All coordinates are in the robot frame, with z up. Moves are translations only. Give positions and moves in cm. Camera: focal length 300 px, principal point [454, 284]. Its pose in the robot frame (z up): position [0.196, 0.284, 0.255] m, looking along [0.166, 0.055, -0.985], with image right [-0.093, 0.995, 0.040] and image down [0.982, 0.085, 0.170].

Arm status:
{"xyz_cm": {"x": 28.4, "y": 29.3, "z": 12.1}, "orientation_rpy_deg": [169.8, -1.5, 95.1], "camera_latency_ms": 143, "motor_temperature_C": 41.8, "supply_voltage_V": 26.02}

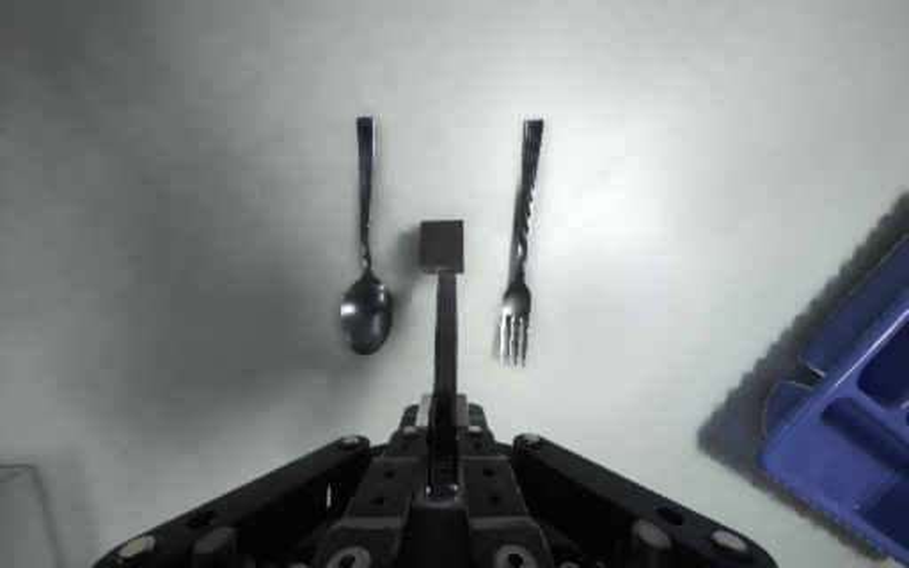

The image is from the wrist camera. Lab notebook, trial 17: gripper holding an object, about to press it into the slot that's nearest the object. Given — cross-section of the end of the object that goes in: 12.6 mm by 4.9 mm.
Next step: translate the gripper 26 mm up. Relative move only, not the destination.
{"x": 0.0, "y": 0.0, "z": 2.6}
